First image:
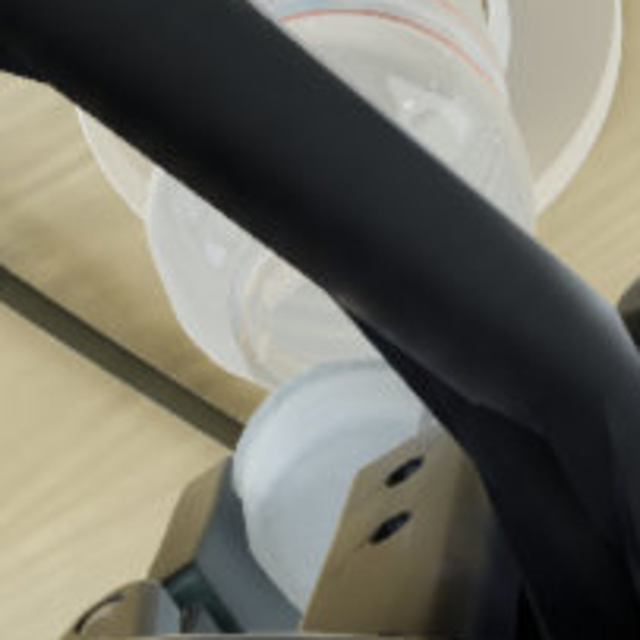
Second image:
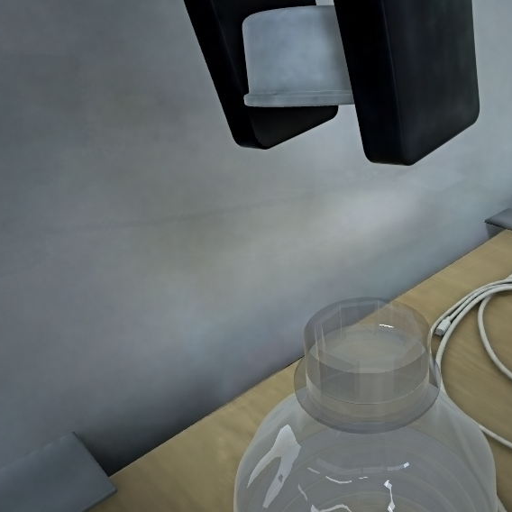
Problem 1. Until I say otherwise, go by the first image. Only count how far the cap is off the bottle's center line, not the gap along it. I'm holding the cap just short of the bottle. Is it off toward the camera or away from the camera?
It's off toward the camera.

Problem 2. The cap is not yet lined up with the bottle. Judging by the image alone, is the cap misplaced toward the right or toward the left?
Toward the right

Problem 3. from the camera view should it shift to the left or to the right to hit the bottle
to the left

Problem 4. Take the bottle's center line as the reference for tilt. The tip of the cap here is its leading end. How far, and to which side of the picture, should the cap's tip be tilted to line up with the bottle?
7° to the right

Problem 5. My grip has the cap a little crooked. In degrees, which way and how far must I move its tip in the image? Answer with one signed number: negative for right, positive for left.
-7°

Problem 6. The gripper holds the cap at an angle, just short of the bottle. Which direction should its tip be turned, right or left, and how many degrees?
Right, 7 degrees

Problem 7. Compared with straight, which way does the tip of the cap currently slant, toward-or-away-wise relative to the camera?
Away from the camera
